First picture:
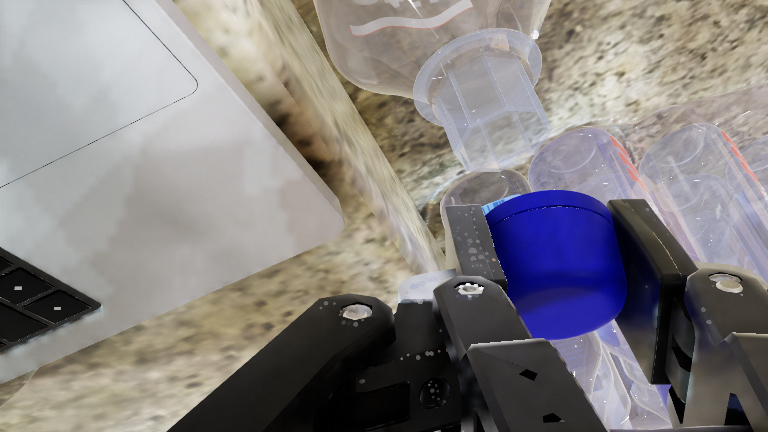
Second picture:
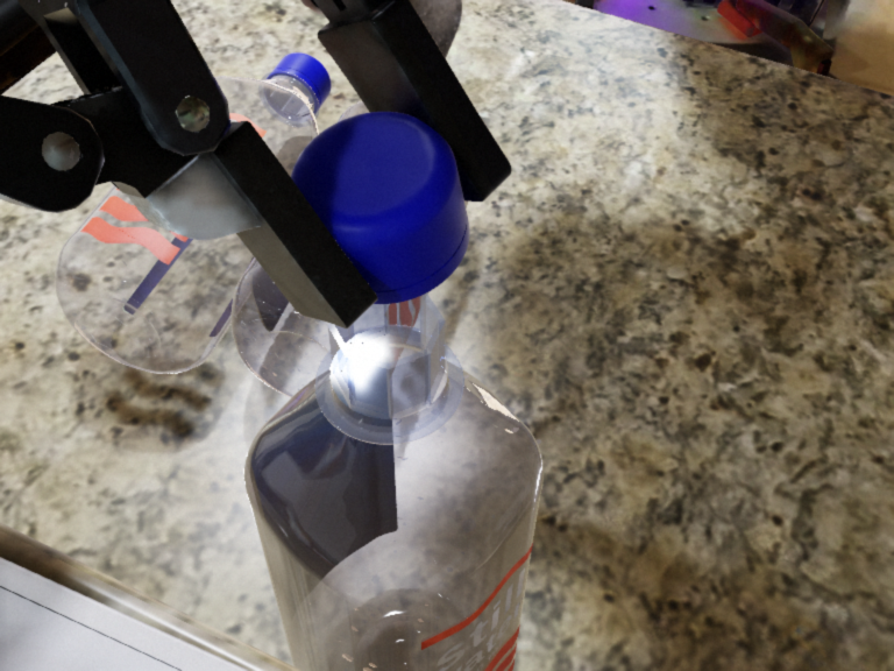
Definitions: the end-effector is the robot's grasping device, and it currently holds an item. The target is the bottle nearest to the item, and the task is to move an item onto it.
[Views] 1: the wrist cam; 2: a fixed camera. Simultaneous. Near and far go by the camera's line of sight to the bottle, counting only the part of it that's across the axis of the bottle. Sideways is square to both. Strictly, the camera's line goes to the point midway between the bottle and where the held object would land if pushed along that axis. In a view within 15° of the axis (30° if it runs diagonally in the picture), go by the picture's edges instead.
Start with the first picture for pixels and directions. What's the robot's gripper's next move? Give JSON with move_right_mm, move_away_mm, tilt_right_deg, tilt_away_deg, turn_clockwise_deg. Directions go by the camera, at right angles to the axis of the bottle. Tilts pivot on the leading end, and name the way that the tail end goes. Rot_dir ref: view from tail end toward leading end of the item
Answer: {"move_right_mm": -0.1, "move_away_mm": -2.0, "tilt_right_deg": 11, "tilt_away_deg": 6, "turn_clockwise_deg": 0}
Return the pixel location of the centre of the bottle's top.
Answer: [503, 140]
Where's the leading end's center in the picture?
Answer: [542, 230]
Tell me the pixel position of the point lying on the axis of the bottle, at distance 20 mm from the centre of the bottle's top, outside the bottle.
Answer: [533, 209]
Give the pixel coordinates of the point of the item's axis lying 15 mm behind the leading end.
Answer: [552, 290]
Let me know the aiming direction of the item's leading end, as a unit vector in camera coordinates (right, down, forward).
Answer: [-0.02, -0.81, 0.58]
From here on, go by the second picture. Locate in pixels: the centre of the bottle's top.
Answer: [386, 323]
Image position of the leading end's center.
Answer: [392, 239]
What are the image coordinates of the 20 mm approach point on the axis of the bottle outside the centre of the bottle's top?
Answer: [383, 253]
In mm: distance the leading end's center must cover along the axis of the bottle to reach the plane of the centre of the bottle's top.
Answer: 24.4 mm
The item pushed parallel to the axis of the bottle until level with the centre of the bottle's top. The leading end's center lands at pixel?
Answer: [395, 326]
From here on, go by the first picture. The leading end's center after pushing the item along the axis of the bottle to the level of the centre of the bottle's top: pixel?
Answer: [505, 145]
